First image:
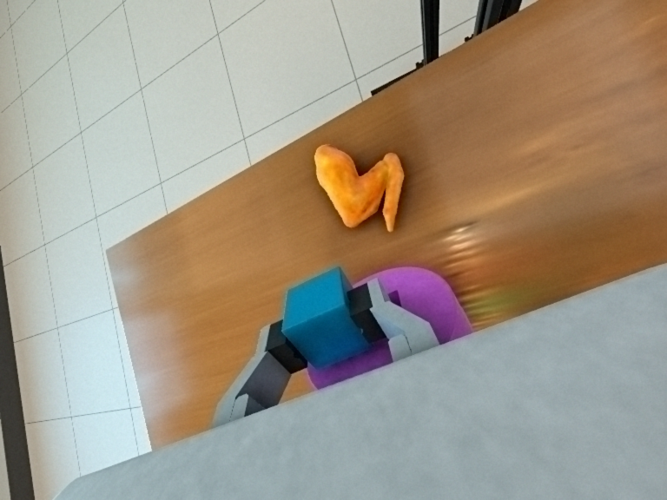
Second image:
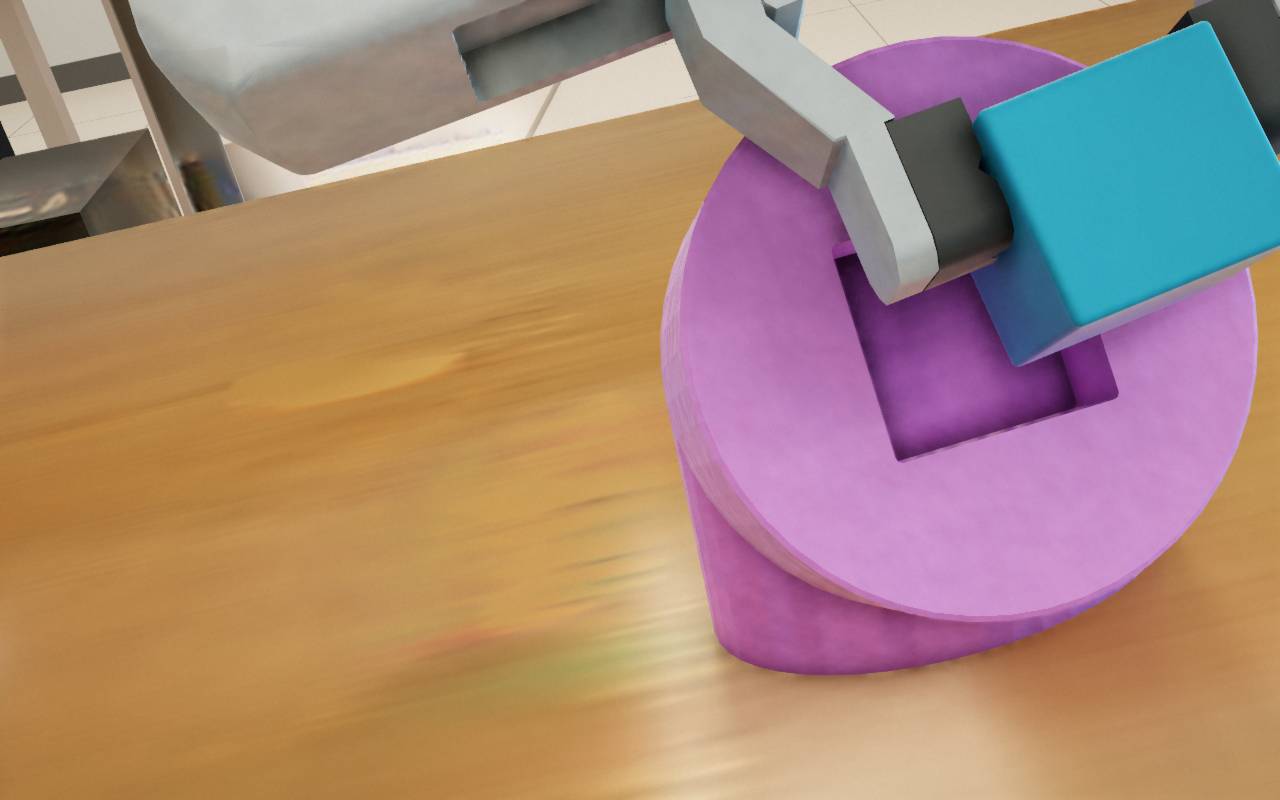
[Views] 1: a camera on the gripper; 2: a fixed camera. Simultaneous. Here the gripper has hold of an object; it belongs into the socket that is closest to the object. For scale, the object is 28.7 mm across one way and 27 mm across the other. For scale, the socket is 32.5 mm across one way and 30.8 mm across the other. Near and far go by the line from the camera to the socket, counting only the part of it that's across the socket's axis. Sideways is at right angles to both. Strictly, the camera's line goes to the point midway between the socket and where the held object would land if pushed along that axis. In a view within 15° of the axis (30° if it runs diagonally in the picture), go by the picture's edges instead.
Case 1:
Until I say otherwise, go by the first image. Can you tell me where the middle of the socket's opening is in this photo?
[372, 321]
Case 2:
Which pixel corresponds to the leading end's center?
[342, 336]
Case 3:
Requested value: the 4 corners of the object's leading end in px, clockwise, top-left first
[315, 327], [364, 305], [374, 348], [316, 371]
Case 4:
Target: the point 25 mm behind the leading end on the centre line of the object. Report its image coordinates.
[316, 301]
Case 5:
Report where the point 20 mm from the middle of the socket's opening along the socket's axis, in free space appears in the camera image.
[350, 293]
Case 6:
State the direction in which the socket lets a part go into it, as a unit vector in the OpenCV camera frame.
[0.54, 0.75, 0.37]
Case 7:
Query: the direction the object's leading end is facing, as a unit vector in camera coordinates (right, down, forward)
[0.46, 0.76, 0.46]
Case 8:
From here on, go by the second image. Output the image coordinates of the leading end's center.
[1069, 236]
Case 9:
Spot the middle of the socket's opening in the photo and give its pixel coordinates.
[975, 321]
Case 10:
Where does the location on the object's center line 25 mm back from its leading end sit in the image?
[1133, 179]
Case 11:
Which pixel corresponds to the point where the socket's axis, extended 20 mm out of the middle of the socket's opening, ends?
[1031, 295]
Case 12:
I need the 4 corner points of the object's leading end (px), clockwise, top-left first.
[929, 186], [1124, 107], [1212, 288], [1012, 370]
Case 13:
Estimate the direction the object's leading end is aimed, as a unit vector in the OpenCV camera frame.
[0.03, 0.14, 0.99]
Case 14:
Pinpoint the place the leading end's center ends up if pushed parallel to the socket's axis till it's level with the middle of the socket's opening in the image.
[1054, 244]
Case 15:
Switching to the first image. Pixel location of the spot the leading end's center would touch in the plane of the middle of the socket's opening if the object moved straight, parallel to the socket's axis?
[347, 343]
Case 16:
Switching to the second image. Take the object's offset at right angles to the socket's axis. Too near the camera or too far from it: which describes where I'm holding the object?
Too far from it.
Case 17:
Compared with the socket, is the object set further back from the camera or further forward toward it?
Further back
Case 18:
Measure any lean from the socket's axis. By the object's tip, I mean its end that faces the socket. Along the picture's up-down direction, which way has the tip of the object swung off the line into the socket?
Downward
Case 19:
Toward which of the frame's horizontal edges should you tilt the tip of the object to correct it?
Toward the top edge
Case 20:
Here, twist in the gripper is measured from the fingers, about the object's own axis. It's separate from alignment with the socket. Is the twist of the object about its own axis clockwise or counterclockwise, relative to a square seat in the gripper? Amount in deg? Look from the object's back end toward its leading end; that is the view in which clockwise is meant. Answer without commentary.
counterclockwise, 1°
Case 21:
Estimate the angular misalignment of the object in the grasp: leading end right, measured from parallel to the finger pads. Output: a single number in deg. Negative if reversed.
0
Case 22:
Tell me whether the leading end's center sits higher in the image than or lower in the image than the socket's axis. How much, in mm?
higher, 4 mm
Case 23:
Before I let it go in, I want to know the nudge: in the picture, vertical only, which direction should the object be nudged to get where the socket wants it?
Down
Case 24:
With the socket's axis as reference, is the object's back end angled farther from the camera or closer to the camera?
closer
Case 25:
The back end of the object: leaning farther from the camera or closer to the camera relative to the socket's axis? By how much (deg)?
closer, 5°
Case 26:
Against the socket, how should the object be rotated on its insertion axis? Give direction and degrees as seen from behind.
Clockwise 6°
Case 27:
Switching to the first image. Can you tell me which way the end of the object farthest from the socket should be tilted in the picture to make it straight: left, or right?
Left
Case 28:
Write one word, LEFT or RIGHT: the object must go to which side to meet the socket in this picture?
RIGHT
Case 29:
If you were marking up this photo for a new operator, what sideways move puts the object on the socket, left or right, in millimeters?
Right, 16 mm
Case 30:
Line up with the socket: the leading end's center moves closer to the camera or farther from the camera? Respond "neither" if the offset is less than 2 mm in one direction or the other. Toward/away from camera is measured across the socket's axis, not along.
neither
